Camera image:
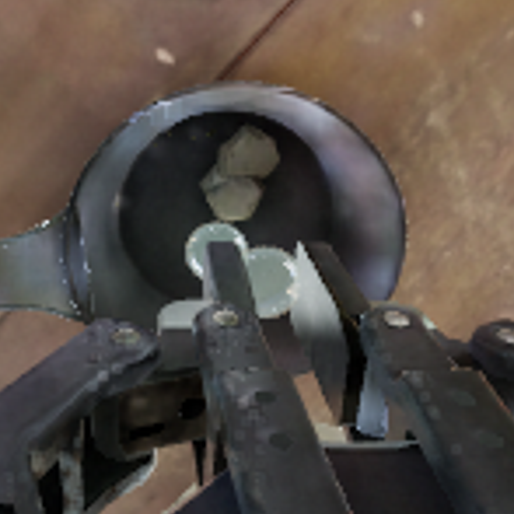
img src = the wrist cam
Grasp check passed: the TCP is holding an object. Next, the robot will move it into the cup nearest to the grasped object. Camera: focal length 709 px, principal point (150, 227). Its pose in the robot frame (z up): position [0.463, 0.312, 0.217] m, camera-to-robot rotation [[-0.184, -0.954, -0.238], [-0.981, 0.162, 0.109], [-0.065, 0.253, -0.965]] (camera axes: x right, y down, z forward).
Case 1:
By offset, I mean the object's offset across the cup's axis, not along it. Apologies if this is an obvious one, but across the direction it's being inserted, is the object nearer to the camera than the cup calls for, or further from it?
further

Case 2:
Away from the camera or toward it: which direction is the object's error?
Away from the camera.

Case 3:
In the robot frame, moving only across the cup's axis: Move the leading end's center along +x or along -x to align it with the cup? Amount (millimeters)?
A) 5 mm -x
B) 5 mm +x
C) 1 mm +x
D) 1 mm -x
B

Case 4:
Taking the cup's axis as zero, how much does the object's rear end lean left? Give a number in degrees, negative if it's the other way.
-0.8

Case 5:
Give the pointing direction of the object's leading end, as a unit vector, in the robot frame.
[0.25, 0.03, -0.97]

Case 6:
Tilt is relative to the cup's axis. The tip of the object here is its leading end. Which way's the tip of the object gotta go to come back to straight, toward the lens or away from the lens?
Away

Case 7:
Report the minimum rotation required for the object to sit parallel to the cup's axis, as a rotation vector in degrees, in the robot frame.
[-2, 14, 0]

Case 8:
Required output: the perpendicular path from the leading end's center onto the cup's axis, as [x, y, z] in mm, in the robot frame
[4.6, 5.6, 0.0]

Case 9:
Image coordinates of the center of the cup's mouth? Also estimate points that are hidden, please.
(233, 250)

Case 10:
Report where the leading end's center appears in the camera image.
(261, 275)

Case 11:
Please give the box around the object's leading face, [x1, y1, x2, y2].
[224, 243, 297, 305]

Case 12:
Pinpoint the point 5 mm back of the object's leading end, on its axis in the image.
(264, 286)

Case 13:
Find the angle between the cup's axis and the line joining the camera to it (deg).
16.7

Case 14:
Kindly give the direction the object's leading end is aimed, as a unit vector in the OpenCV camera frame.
[-0.01, -0.48, 0.88]

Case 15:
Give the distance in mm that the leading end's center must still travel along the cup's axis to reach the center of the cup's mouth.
Can't tell exactly from this far: roughly 0 to 19 mm. A closer look would help.

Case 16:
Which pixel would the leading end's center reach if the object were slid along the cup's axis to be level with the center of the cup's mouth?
(257, 263)
